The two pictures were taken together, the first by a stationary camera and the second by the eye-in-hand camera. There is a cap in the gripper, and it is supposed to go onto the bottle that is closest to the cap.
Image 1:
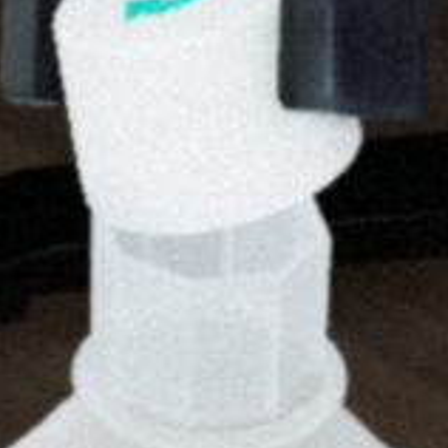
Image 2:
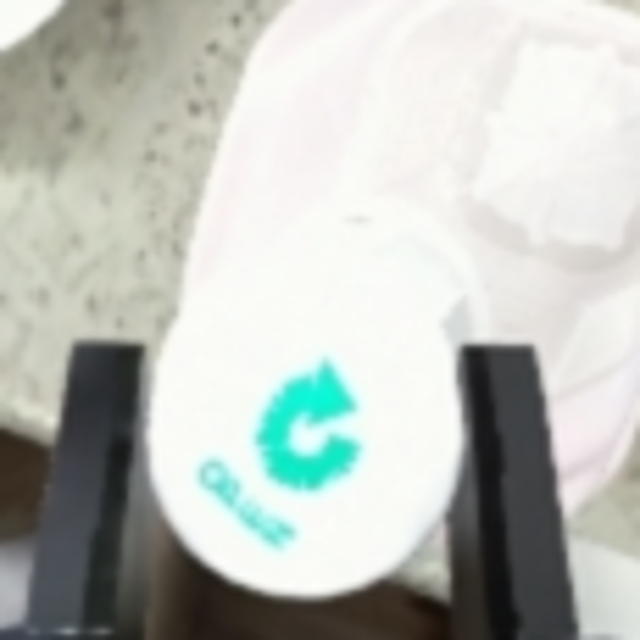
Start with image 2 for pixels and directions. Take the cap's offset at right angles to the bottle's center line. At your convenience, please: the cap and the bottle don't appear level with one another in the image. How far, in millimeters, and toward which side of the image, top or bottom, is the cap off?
Toward the bottom, 2.6 mm
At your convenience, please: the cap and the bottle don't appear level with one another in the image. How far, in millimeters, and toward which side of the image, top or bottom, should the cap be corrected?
Toward the top, 2.6 mm
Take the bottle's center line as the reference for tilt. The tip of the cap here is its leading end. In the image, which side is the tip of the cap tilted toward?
Left
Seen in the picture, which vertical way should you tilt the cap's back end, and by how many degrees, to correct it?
Down, 2°
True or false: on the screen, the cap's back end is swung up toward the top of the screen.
True
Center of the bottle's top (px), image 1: (211, 222)
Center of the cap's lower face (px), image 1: (224, 167)
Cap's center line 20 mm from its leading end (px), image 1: (182, 13)
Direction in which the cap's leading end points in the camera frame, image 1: [0.20, 0.84, 0.50]
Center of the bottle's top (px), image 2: (323, 359)
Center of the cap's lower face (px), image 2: (306, 395)
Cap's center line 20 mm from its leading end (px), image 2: (309, 441)
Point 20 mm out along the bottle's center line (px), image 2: (270, 404)
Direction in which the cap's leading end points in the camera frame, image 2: [-0.01, -0.24, 0.97]
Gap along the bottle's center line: 6.3 mm
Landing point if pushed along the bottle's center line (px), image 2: (322, 381)
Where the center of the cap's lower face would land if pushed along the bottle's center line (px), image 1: (223, 212)
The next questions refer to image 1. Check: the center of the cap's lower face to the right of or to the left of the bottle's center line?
Right
